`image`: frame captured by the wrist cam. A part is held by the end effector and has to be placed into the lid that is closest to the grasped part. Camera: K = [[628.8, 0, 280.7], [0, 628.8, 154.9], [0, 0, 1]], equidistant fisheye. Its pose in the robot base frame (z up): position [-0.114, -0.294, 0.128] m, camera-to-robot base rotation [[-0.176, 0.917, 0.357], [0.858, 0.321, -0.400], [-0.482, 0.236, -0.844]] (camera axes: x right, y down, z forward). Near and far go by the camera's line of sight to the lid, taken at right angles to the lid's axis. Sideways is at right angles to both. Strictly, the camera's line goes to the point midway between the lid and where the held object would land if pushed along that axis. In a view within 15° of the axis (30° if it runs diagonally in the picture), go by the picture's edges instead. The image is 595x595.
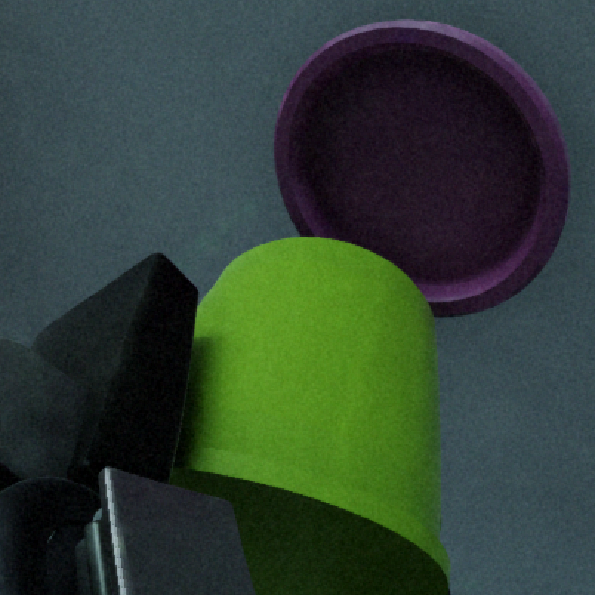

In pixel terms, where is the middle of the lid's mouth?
(409, 178)
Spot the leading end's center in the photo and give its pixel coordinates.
(324, 321)
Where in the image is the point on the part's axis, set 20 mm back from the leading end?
(303, 414)
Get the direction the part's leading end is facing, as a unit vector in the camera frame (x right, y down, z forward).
[0.20, -0.47, 0.86]
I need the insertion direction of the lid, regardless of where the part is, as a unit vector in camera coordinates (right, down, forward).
[0.48, -0.24, 0.84]
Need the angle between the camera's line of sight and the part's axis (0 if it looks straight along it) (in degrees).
44.1
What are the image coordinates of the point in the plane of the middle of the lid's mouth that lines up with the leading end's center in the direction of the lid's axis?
(343, 300)
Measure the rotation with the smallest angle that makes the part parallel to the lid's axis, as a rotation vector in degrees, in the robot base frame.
[19, -9, 0]
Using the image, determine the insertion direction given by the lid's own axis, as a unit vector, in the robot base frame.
[0.00, 0.00, -1.00]
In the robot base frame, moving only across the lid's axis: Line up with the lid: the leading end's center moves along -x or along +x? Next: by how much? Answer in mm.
26.0 mm -x
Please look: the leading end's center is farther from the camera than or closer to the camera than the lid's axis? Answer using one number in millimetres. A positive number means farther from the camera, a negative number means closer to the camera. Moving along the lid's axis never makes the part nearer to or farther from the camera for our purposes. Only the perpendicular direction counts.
25.7
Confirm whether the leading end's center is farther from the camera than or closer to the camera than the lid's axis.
Farther
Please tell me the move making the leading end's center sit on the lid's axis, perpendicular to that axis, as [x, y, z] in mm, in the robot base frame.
[-26.0, 5.3, 0.0]
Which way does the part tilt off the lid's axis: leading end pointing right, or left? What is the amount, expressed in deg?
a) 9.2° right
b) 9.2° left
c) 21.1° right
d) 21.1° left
d
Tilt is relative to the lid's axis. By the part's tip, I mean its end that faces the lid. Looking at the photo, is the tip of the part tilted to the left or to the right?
To the left.
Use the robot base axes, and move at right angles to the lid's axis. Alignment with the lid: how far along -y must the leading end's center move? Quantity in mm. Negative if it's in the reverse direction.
-5.3
